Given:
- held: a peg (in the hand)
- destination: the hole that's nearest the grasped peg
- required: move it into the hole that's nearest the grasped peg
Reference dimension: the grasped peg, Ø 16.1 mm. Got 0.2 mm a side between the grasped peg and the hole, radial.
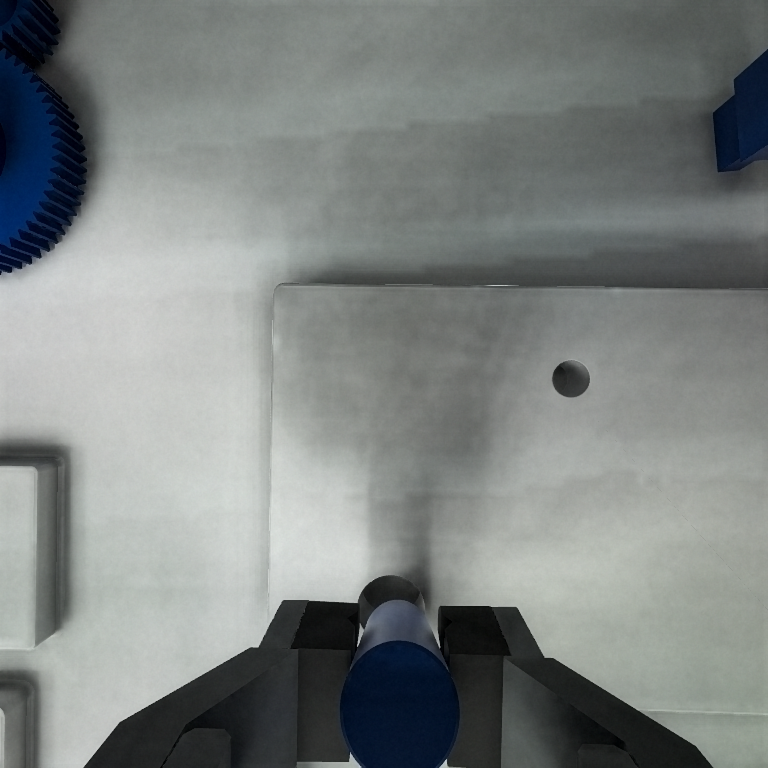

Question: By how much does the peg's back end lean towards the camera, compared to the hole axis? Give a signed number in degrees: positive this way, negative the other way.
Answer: 21
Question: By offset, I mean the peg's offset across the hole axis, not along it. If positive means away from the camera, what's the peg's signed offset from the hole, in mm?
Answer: +4.0 mm
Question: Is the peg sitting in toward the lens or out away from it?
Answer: out
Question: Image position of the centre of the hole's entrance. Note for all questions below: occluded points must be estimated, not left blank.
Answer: (390, 609)
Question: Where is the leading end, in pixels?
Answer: (398, 636)
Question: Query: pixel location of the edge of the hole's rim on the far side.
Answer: (390, 643)
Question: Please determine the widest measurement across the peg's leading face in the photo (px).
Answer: 77
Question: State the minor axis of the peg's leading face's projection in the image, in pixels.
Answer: 67
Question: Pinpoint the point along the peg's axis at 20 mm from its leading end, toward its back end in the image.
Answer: (398, 657)
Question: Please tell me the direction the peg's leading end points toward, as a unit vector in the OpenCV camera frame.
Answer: [0.03, 0.35, 0.94]
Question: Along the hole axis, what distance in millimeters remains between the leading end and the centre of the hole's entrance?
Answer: 4.8 mm
